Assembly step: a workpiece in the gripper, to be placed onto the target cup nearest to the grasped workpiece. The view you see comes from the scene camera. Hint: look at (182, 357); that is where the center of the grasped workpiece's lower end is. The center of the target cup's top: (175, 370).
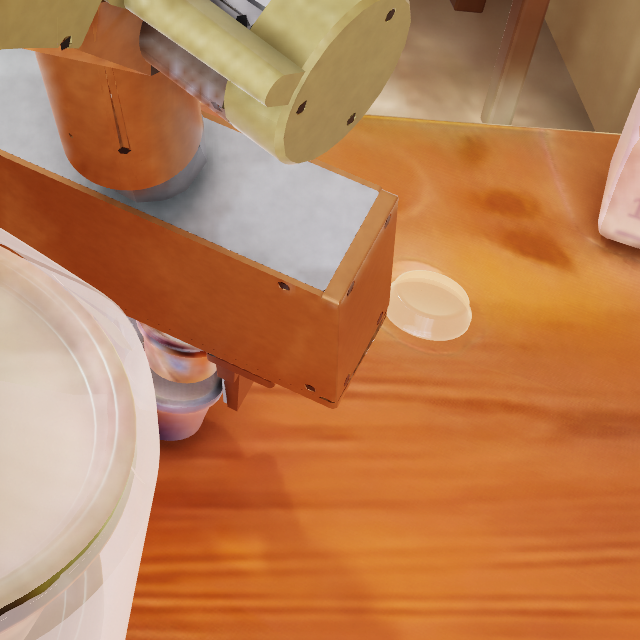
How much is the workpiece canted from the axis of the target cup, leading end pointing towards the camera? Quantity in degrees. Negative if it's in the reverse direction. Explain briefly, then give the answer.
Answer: If it were straight, the workpiece would be seen about 49° from end-on
It's seen about 44° from end-on
Its tail end leans 49 - 44 = 5° towards the camera, so its leading end points away from the camera
=> -5

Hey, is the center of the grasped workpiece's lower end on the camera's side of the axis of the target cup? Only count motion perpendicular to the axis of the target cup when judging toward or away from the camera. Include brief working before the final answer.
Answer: Leading end at (182, 357), target cup at (175, 370)
Gap along the axis ≈ 3.8 mm
Pushed straight on, it lands at (180, 364)
Its miss has a component of 6.9 px away from the camera
Scale that way ≈ 1.64 px/mm
Offset = 6.9 / 1.64 = 4.2 mm
=> no

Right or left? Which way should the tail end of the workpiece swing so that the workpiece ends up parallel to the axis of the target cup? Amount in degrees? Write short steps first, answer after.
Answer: Leading end at (182, 357)
10 mm back along its center line: (185, 340)
If it were straight, that would be at (186, 338)
The difference has a component of 1.0 px left
At about 2.53 px/mm, that's 1.0 / 2.53 = 0.4 mm
Its tail end leans asin(0.4 / 10) = 2° that way, so its leading end points right
=> right, 2°

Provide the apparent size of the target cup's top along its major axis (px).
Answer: 102 px

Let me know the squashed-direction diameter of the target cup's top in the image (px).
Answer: 67 px

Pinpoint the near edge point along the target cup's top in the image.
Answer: (167, 404)

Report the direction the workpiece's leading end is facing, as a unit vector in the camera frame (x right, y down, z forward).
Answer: [-0.17, 0.70, 0.69]
